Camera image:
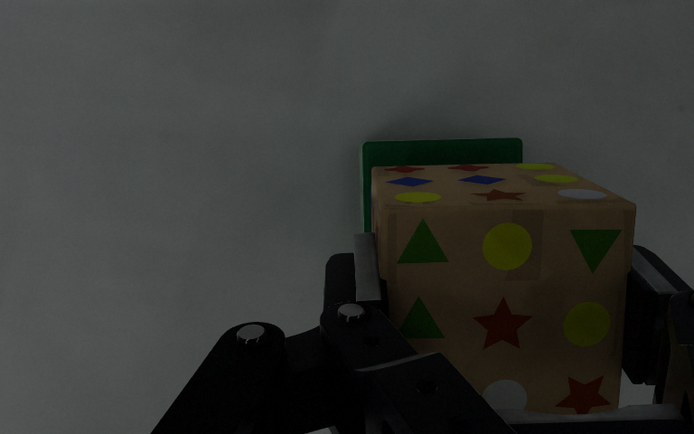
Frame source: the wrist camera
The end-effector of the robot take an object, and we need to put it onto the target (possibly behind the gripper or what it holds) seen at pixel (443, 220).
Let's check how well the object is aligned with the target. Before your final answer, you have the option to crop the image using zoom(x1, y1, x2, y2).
zoom(310, 90, 640, 420)
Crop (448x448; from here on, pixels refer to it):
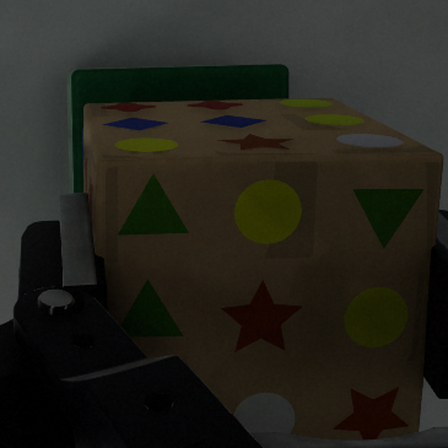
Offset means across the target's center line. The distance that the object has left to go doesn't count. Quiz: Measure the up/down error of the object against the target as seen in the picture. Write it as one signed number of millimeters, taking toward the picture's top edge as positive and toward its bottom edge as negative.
-8.5 mm
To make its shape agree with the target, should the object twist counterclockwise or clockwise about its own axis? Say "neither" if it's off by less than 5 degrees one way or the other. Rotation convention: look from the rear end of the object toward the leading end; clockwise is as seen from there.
neither
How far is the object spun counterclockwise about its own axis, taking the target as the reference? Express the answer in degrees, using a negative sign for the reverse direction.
-1
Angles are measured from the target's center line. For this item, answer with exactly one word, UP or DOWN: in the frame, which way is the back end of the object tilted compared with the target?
DOWN
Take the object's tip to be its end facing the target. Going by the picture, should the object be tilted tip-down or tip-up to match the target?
tip-down
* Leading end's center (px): (204, 219)
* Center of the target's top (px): (181, 176)
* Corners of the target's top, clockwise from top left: (71, 69), (291, 64), (289, 279), (76, 284)
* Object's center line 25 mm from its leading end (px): (227, 258)
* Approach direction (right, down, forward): [0.00, -0.12, 0.99]
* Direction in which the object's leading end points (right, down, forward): [0.00, -0.24, 0.97]
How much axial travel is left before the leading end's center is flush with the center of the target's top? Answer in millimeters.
Hard to tell when looking along the axis: roughly 0 to 13 mm. A side view would help.
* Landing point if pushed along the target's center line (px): (197, 212)
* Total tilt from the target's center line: 7 degrees
